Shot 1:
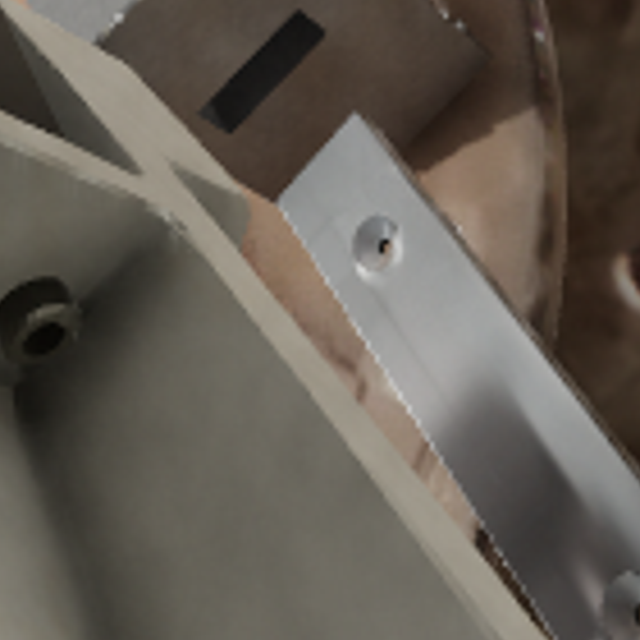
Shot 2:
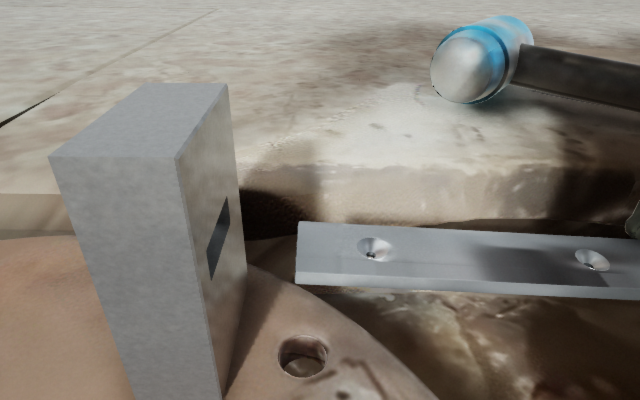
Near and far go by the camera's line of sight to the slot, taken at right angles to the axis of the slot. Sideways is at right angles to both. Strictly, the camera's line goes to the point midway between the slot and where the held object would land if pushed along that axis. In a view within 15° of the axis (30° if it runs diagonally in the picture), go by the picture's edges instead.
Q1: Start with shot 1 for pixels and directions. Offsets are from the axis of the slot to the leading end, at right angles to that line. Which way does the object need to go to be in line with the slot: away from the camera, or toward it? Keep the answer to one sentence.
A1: It needs to go toward the camera.
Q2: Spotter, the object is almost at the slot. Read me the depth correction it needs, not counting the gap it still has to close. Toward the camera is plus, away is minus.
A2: +4.5 mm
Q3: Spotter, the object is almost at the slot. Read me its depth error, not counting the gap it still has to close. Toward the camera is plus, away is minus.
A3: -4.5 mm
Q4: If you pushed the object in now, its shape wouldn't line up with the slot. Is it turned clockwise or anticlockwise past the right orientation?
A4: It's turned anticlockwise past it.
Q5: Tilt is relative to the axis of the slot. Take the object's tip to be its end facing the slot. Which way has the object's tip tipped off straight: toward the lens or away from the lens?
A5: Toward the lens, by 3°.
